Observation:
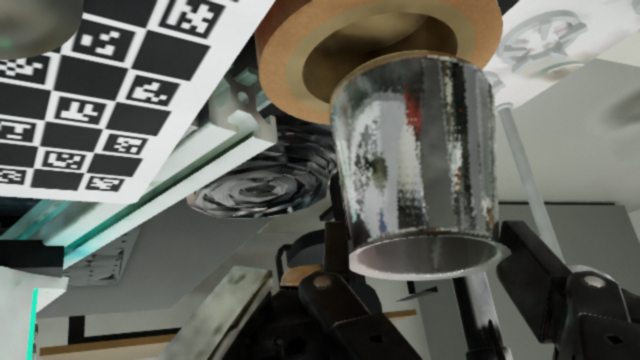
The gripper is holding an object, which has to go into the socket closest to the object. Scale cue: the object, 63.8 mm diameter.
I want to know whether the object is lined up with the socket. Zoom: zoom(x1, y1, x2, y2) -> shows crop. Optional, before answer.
zoom(190, 0, 550, 360)
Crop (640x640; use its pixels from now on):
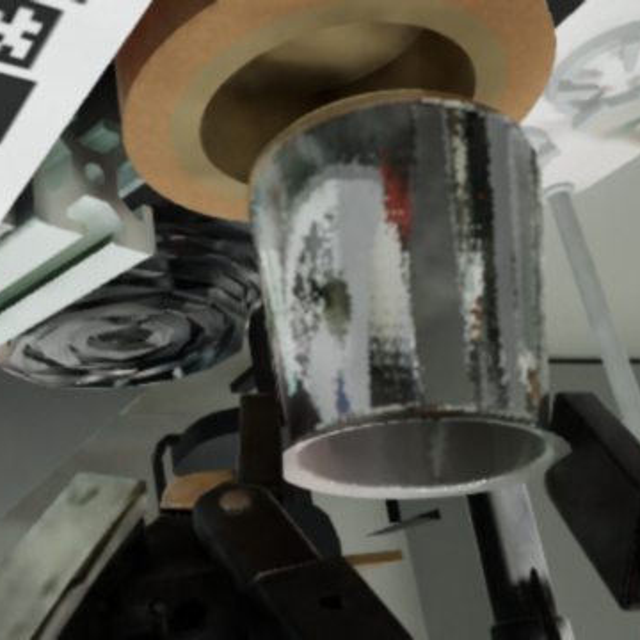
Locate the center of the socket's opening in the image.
x=336, y=119
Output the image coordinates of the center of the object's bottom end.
x=387, y=171
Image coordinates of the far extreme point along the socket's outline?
x=354, y=184
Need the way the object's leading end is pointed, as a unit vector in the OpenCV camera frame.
[0.01, -0.90, 0.43]
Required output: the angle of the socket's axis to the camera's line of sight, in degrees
57
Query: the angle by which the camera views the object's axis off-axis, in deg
55
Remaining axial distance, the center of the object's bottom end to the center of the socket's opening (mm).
17 mm
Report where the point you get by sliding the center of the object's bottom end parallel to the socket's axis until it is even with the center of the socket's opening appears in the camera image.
x=372, y=109
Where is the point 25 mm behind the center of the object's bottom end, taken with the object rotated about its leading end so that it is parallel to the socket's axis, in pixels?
x=411, y=270
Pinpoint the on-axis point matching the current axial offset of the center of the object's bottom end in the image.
x=350, y=180
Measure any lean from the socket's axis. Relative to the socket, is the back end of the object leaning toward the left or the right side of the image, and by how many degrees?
Toward the left side, 8 degrees
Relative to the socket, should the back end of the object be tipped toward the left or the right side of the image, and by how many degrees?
Toward the right side, 8 degrees
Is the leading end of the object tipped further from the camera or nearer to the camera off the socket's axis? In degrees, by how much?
6° further
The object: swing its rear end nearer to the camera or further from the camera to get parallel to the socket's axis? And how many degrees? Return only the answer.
6° further
